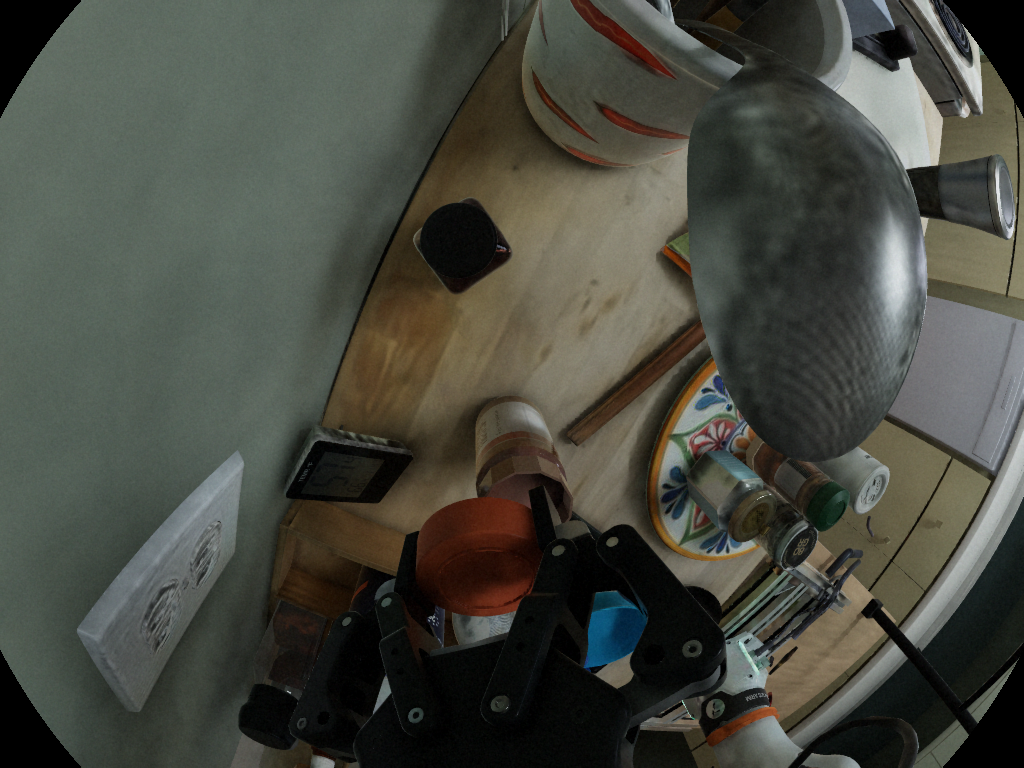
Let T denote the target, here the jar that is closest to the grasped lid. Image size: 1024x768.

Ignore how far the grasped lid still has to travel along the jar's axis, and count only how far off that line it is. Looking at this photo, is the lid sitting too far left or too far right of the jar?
It's sitting too far left.

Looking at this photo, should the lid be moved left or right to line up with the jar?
It should be moved right.

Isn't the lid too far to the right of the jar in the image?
No

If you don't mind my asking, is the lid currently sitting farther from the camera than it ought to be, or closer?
closer

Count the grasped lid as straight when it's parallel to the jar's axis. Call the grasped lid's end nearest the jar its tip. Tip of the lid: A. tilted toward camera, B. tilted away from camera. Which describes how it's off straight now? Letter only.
A
